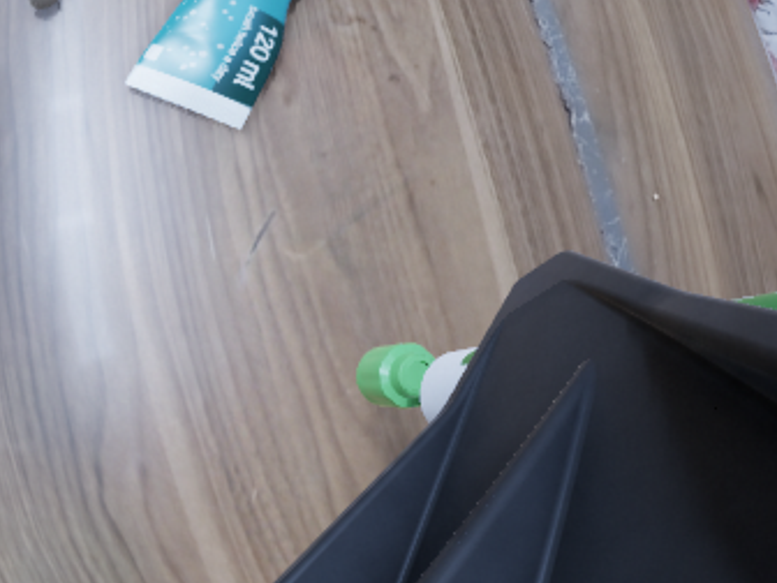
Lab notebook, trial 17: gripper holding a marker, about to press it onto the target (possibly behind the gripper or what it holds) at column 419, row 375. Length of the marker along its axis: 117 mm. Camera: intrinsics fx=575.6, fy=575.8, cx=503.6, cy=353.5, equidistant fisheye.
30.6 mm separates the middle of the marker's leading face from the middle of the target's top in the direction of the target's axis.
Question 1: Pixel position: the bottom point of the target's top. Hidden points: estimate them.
(419, 397)
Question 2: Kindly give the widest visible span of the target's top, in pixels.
44 px
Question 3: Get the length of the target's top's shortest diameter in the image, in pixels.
40 px
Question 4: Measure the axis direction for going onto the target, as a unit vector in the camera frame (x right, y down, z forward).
[-0.50, 0.05, 0.86]
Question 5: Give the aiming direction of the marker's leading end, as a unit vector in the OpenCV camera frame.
[-0.51, 0.07, 0.85]
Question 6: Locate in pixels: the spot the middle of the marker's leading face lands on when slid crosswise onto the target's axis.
(477, 373)
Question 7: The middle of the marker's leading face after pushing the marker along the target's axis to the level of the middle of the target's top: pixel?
(405, 393)
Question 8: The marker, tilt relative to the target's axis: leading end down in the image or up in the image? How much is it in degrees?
down, 2 degrees
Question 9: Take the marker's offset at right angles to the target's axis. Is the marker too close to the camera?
Yes.
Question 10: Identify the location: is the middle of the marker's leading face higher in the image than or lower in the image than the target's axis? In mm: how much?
lower, 4.4 mm
